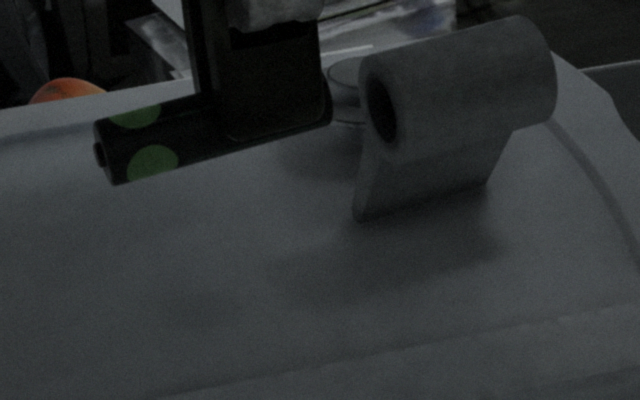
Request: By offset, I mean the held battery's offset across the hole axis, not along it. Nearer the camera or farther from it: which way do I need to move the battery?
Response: Farther from it.
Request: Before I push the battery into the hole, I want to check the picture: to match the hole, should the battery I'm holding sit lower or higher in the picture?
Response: lower
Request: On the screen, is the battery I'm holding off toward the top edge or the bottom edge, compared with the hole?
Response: top
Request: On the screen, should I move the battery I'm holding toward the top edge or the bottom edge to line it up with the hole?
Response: bottom
